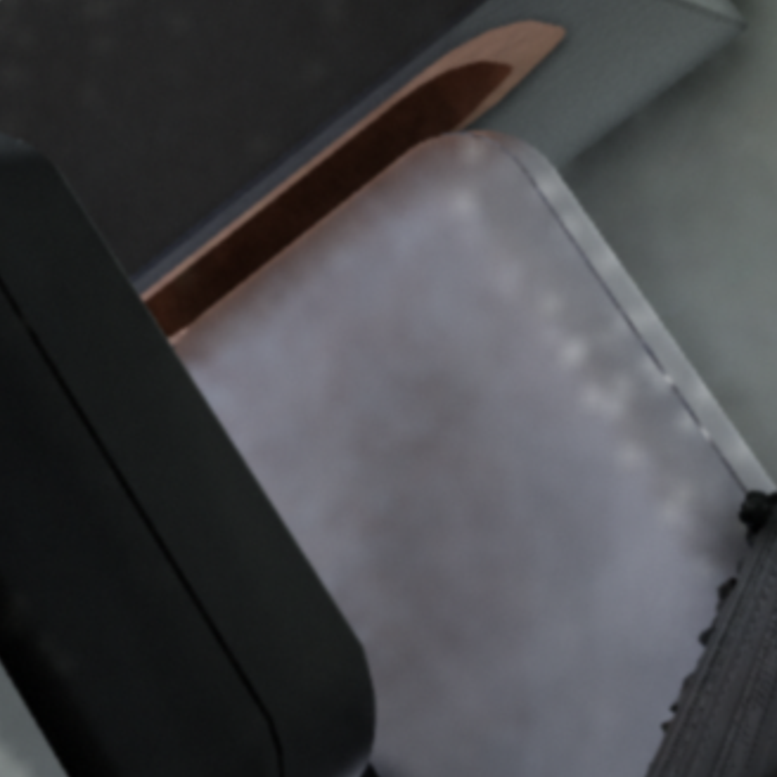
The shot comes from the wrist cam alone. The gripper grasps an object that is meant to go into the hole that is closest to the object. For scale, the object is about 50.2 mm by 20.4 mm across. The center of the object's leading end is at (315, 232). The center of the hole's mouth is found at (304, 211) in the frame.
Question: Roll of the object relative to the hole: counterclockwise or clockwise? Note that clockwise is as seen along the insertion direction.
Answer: Counterclockwise
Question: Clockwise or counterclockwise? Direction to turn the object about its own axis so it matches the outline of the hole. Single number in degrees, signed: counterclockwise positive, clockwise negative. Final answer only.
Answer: -3
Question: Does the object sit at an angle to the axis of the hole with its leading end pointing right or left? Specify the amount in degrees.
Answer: 0 deg
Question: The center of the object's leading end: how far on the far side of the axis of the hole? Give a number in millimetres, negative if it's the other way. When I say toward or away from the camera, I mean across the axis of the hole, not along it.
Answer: 7
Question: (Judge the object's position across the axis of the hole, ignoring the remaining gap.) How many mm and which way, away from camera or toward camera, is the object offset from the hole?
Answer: 7 mm away from the camera.
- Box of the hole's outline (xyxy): [103, 61, 510, 349]
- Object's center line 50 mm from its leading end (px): (575, 641)
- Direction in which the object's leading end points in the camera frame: [-0.52, -0.81, 0.29]
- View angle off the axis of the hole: 77 deg
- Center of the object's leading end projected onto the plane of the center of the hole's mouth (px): (310, 225)
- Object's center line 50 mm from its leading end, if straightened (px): (575, 641)
